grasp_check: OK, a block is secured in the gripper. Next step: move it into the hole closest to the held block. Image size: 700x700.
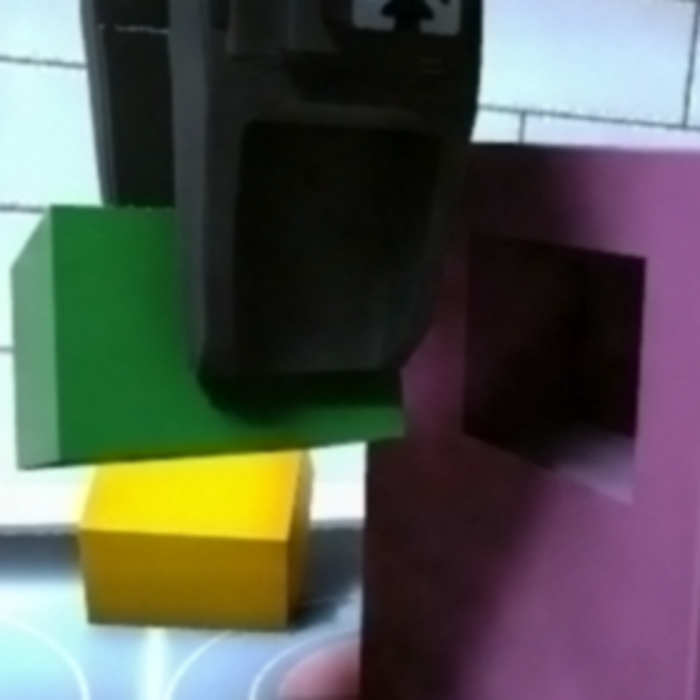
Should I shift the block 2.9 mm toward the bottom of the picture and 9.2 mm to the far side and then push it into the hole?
Not yet. That move goes the wrong way. Tilt the block's rear end 4° to the near side, pivoting on its leading end. Turn it 15° clockwise, as seen from its rear end. Move the block 2.9 mm toward the bottom of the picture and 9.2 mm to the near side. Then slide it straight in.
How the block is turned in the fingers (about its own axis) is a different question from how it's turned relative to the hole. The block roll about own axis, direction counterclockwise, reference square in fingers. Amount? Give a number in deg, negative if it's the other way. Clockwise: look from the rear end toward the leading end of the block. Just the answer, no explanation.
21
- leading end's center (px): x=342, y=344
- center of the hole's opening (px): x=543, y=355
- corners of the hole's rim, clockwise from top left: x=469, y=230, x=646, y=257, x=631, y=505, x=461, y=432
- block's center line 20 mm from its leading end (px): x=182, y=348
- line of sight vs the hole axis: 57°
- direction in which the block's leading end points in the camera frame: [0.85, -0.01, 0.53]
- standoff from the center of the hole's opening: 24.9 mm
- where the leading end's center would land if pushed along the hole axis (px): x=506, y=336
